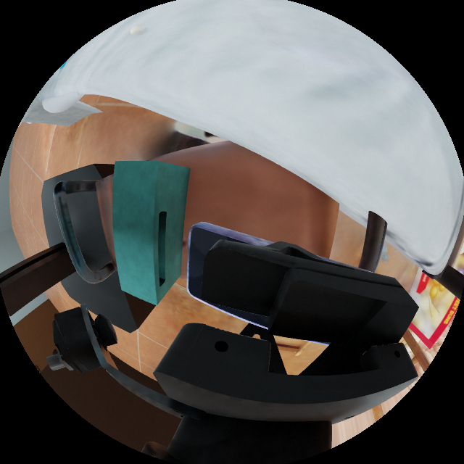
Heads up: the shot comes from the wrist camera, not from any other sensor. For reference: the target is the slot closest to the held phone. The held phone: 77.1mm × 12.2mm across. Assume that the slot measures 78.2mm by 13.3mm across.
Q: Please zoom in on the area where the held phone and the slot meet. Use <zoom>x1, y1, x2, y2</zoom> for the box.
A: <zoom>120, 180, 250, 310</zoom>
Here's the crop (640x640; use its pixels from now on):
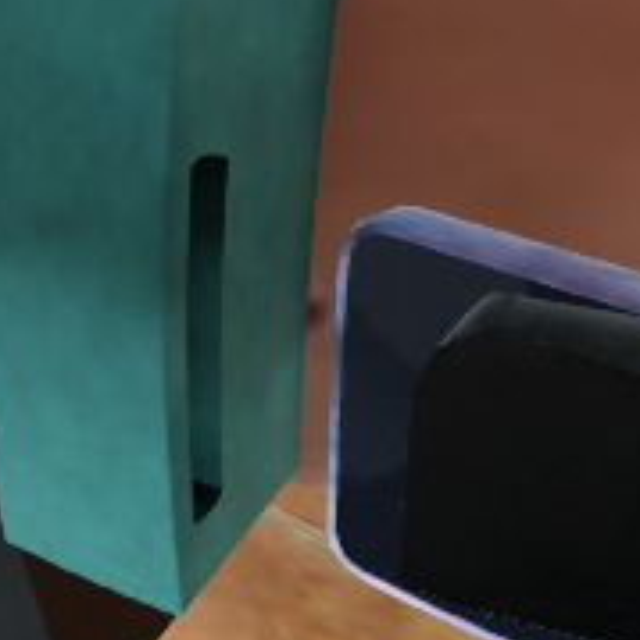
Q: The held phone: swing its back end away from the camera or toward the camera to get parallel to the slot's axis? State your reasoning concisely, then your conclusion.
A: If it were straight, the held phone would be seen about 73° from end-on
It's seen about 60° from end-on
Its back end leans 73 - 60 = 13° toward the camera, so its leading end points away from the camera
Answer: away
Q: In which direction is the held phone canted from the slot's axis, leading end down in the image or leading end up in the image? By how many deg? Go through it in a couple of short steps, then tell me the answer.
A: Leading end at [345, 394]
10 mm back along its center line: [389, 413]
If it were straight, that would be at [395, 407]
The difference has a component of 7.5 px down in the image
At about 5.42 px/mm, that's 7.5 / 5.42 = 1.4 mm
Its back end leans asin(1.4 / 10) = 8° that way, so its leading end points up in the image
Answer: 8° up
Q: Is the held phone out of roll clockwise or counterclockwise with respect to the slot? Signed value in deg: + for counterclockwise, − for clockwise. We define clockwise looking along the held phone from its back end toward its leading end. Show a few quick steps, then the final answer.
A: Across its leading end, its midline runs from [339, 530] to [356, 225]
Matched to the slot, that would run from [336, 533] to [360, 223]
So it's rolled about 2° counterclockwise
Answer: 2
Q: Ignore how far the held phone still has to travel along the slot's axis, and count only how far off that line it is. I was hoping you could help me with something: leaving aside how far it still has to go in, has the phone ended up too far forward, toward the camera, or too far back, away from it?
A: back
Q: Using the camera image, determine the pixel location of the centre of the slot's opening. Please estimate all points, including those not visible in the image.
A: [204, 351]
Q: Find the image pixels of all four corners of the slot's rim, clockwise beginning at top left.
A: [191, 160], [229, 147], [223, 497], [194, 529]
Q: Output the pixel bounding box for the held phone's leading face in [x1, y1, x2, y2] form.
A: [323, 218, 375, 544]
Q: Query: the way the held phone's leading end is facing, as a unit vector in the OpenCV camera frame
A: [-0.90, -0.27, 0.33]
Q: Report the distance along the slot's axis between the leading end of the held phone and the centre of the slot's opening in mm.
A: 29.2 mm
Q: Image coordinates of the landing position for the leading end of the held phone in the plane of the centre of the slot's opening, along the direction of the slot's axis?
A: [209, 358]
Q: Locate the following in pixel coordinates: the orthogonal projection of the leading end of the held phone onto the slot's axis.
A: [341, 389]
